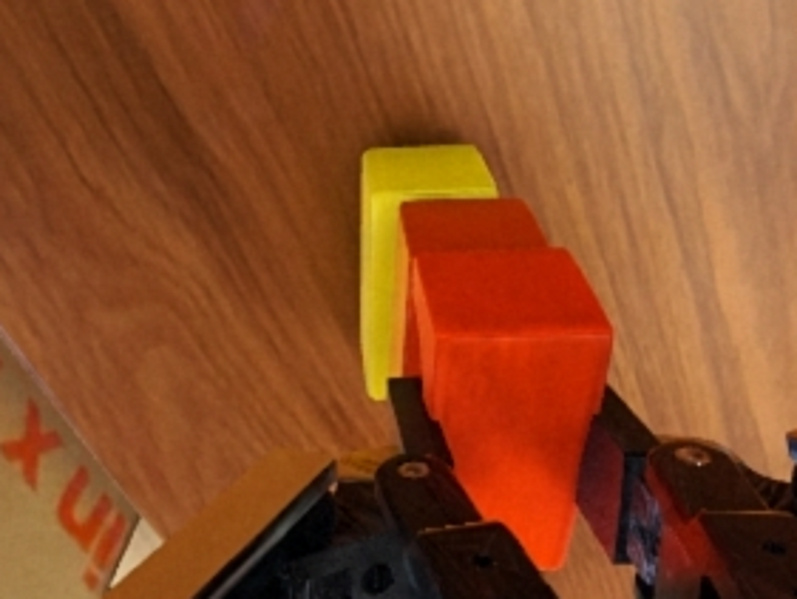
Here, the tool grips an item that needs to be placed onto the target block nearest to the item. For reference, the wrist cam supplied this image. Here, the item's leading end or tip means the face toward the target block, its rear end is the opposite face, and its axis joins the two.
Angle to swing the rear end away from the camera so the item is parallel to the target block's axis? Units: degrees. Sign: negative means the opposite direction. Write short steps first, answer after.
Leading end at (477, 372)
20 mm back along its center line: (496, 435)
If it were straight, that would be at (496, 433)
The difference has a component of 1.4 px farther from the camera
At about 3.92 px/mm, that's 1.4 / 3.92 = 0.4 mm
Its rear end leans asin(0.4 / 20) = 1° that way, so its leading end points closer to the camera
So: -1
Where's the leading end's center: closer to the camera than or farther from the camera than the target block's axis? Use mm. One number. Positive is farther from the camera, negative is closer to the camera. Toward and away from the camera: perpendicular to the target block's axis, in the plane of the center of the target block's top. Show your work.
Leading end at (477, 372), target block at (467, 377)
Gap along the axis ≈ 3.6 mm
Pushed straight on, it lands at (474, 362)
Its miss has a component of 12.4 px closer to the camera
Scale that way ≈ 3.68 px/mm
Offset = 12.4 / 3.68 = 3.4 mm
So: -3.4
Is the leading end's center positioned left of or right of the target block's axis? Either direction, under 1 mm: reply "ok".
Right
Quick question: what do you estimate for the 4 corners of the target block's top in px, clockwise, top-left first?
(407, 255), (556, 251), (518, 477), (395, 479)
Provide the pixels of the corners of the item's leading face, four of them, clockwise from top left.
(413, 250), (568, 243), (531, 471), (404, 476)
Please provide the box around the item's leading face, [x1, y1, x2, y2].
[404, 243, 568, 476]
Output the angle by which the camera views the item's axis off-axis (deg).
39°
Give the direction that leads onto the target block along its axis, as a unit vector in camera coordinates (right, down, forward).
[0.01, -0.58, 0.82]
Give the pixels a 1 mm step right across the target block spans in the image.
4.7
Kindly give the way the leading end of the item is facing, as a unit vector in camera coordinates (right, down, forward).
[0.00, -0.59, 0.81]
